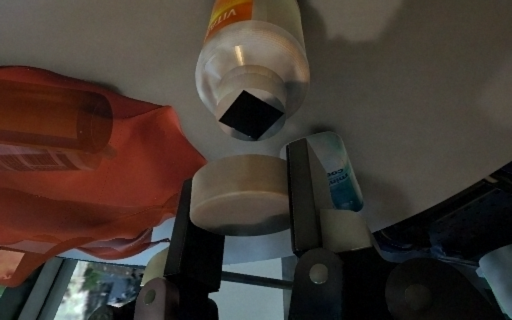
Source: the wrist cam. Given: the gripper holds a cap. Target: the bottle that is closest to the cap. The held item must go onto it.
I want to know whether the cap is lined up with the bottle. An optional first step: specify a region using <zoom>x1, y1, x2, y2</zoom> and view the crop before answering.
<zoom>140, 50, 370, 280</zoom>
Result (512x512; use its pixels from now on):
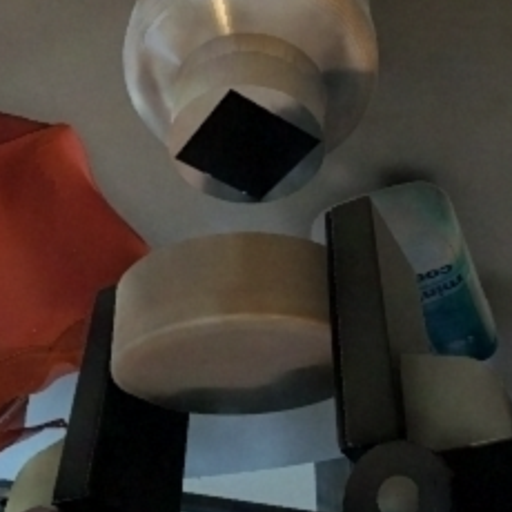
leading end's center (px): x=240, y=299
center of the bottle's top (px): x=246, y=150
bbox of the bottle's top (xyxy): [167, 84, 324, 203]
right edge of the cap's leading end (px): x=360, y=297
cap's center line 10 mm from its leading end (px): x=243, y=357
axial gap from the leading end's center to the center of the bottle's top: 35.6 mm
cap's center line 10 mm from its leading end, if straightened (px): x=237, y=354
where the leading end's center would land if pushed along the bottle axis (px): x=248, y=150
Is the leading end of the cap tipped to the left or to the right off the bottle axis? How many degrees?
left, 5°
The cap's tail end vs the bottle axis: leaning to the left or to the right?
right
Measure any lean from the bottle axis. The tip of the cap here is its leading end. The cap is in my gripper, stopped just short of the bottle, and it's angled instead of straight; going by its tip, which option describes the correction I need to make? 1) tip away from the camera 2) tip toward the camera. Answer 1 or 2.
1
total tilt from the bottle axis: 8°
